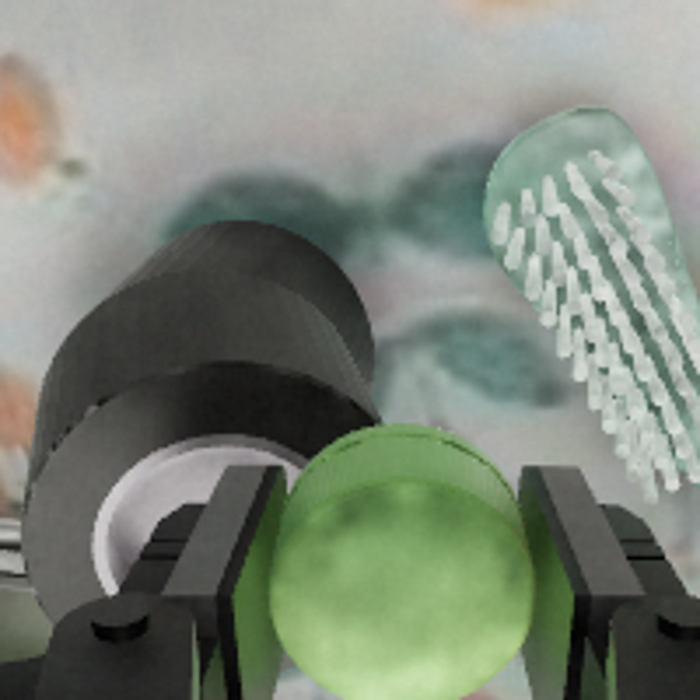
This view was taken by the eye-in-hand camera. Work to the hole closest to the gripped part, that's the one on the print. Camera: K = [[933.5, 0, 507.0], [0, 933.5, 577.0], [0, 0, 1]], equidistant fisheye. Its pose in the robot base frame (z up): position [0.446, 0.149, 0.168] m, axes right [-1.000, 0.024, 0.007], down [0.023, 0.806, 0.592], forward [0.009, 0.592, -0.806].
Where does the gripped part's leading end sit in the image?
(401, 537)

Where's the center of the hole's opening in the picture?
(219, 545)

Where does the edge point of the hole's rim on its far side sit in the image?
(249, 626)

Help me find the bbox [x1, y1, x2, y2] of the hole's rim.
[105, 446, 330, 632]

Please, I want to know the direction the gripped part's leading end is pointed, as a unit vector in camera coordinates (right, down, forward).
[-0.11, -0.48, 0.87]

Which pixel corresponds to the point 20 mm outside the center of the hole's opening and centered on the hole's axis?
(236, 640)

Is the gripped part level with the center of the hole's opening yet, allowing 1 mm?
No

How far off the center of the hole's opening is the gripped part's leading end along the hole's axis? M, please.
0.0176 m

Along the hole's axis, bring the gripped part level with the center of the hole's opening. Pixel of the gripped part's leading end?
(369, 463)

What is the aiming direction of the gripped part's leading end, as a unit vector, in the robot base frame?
[0.10, 0.12, -0.99]

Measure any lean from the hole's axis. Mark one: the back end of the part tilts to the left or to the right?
left

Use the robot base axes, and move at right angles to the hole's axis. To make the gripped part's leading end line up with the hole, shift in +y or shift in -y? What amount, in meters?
0.0085 m +y

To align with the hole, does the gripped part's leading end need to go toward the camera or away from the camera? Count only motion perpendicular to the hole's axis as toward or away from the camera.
Away

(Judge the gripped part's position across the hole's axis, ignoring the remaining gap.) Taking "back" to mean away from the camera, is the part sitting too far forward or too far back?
too far forward

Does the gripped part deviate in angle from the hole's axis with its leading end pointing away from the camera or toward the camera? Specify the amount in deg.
14° away

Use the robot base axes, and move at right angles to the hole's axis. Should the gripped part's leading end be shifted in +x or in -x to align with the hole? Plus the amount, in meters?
0.0219 m +x

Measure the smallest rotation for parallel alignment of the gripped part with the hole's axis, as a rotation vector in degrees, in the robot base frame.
[-12, -13, -3]
